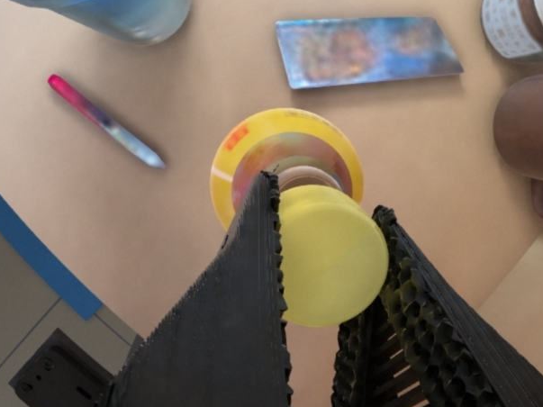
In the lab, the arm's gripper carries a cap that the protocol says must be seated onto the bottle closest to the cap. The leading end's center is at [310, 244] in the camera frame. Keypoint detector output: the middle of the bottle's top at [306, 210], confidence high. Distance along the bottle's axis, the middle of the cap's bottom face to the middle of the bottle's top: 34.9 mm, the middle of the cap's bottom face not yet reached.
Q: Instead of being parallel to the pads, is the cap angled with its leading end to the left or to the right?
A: Right
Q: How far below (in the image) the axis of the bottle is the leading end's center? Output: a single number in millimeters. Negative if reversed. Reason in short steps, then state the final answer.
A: Leading end at [310, 244], bottle at [306, 210]
Gap along the axis ≈ 34.9 mm
Pushed straight on, it lands at [293, 216]
Its miss has a component of 5.5 px toward the bottom of the picture
Scale that way ≈ 3.06 px/mm
Offset = 5.5 / 3.06 = 1.8 mm
=> 1.8
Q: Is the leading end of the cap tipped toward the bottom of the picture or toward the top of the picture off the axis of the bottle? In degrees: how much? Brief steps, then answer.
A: Leading end at [310, 244]
10 mm back along its center line: [318, 258]
If it were straight, that would be at [317, 255]
The difference has a component of 2.8 px toward the bottom of the picture
At about 4.17 px/mm, that's 2.8 / 4.17 = 0.7 mm
Its tail end leans asin(0.7 / 10) = 4° that way, so its leading end points toward the top of the picture
=> 4° up
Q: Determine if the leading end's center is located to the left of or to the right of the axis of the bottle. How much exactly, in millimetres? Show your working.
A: Leading end at [310, 244], bottle at [306, 210]
Gap along the axis ≈ 34.9 mm
Pushed straight on, it lands at [293, 216]
Its miss has a component of 13.3 px to the left
Scale that way ≈ 3.12 px/mm
Offset = 13.3 / 3.12 = 4.3 mm
=> 4.3 mm left
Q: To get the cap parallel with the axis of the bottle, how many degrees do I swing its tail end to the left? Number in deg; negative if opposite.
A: 2
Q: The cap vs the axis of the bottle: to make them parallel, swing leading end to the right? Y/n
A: Yes
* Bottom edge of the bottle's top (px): [307, 248]
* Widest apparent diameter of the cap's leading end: 123 px
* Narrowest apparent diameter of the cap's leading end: 114 px
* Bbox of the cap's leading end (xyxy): [248, 184, 369, 300]
